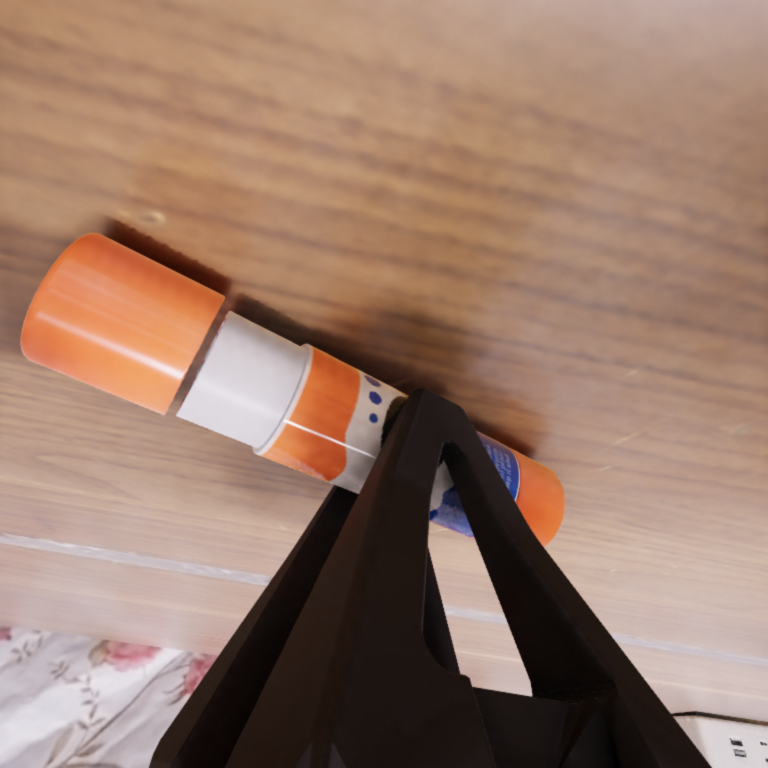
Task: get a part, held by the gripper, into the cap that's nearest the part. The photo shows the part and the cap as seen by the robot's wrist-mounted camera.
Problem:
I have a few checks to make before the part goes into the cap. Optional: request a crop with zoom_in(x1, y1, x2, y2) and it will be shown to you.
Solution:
zoom_in(60, 180, 480, 600)
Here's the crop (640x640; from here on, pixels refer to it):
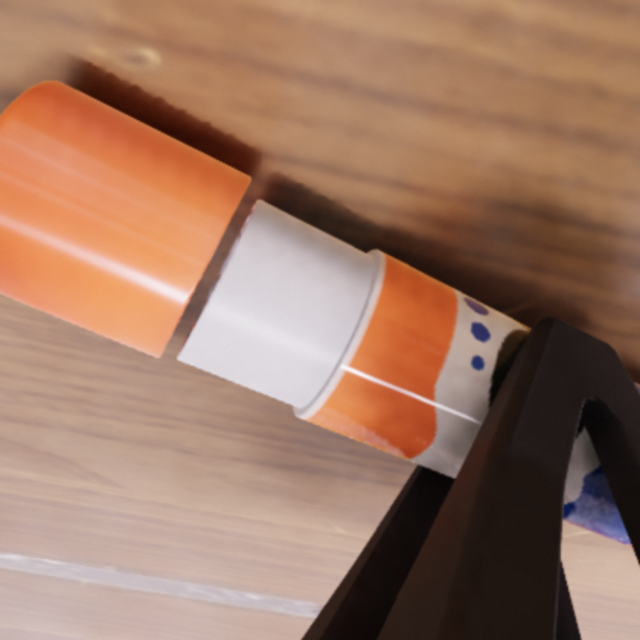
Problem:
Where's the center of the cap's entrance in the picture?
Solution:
(206, 266)
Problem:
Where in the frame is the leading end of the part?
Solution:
(217, 277)
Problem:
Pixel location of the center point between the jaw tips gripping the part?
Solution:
(528, 377)
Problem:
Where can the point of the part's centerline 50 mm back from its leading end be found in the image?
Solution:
(514, 411)
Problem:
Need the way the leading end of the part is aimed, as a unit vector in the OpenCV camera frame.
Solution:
[-0.82, -0.42, -0.38]
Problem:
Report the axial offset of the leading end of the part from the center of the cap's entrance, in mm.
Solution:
1.9 mm
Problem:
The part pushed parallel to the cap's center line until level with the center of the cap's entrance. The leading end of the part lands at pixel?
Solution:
(204, 271)
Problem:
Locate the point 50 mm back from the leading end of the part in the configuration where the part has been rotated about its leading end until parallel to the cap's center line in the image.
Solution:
(515, 411)
